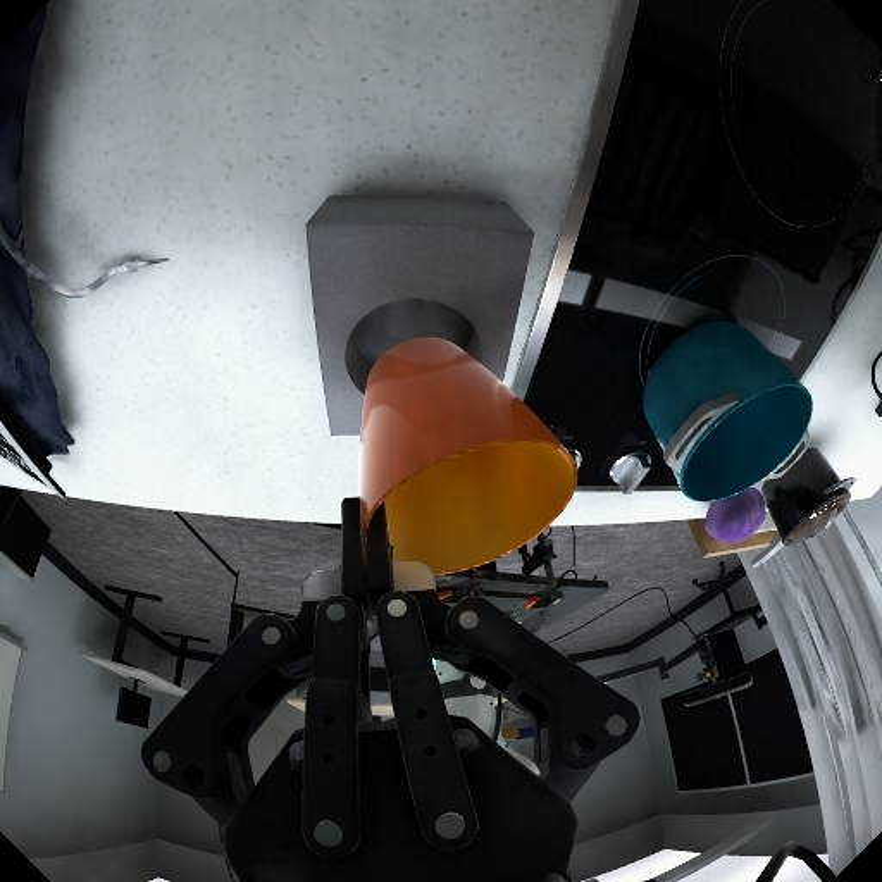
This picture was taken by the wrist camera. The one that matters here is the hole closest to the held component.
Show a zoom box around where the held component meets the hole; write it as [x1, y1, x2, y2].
[230, 250, 610, 630]
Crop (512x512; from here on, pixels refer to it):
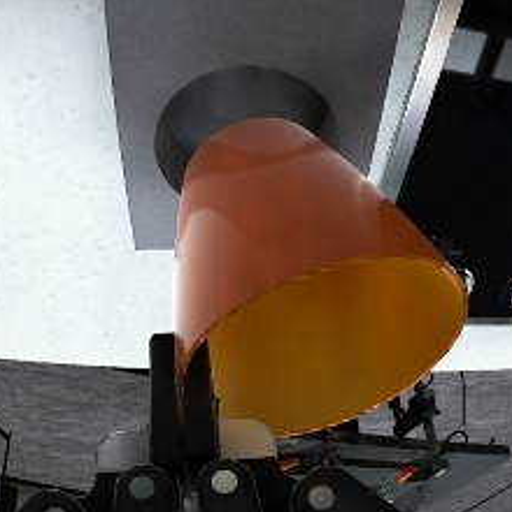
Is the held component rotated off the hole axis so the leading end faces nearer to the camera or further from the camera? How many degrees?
0°
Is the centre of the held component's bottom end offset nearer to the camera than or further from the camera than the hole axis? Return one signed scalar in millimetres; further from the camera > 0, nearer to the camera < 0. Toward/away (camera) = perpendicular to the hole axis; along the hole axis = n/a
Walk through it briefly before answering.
Leading end at [254, 177], hole at [247, 148]
Gap along the axis ≈ 7.3 mm
Pushed straight in, it lands at [253, 164]
Its miss has a component of 16.3 px further from the camera
Scale that way ≈ 2.26 px/mm
Offset = 16.3 / 2.26 = 7.2 mm
Answer: +7.2
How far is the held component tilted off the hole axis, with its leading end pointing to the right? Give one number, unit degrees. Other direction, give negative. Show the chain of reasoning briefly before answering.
Leading end at [254, 177]
50 mm back along its center line: [297, 282]
If it were straight, that would be at [260, 286]
The difference has a component of 38.1 px to the right
At about 3.52 px/mm, that's 38.1 / 3.52 = 10.8 mm
Its back end leans asin(10.8 / 50) = 12° that way, so its leading end points to the left
Answer: -12
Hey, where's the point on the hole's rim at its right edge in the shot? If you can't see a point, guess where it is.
[340, 145]
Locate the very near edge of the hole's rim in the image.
[243, 65]
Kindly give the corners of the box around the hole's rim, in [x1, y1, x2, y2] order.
[154, 65, 339, 217]
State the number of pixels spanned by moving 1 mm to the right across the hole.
2.9
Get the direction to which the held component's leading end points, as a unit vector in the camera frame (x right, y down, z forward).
[-0.29, -0.70, 0.65]
